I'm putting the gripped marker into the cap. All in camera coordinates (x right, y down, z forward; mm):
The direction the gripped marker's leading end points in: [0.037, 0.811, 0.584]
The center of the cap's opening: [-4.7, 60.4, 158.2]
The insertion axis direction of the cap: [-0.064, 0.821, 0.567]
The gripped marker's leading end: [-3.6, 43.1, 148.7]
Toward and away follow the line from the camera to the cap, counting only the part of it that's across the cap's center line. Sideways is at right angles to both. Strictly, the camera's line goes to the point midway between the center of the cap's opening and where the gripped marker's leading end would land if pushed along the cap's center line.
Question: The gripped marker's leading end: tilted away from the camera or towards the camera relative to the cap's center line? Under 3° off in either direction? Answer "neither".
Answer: neither
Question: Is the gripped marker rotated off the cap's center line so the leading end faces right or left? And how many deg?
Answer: 6° right
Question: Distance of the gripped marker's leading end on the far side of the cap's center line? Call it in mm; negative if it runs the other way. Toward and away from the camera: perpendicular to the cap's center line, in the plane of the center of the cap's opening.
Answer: +2.0
